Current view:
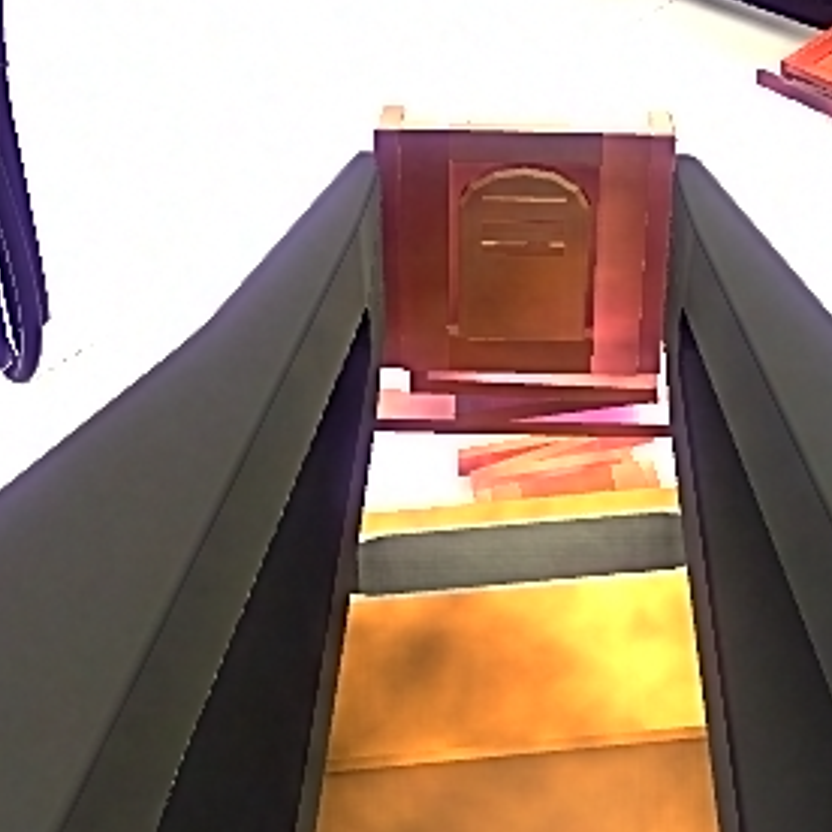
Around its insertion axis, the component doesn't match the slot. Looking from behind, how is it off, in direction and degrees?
Clockwise by 2.4°
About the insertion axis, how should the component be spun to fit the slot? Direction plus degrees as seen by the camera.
CCW 2.4°
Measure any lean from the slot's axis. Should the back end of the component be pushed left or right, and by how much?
Left, 4.0°
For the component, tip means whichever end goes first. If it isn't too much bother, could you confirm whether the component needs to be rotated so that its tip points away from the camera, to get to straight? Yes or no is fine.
No
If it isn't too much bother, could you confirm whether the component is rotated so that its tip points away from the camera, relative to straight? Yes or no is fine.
Yes
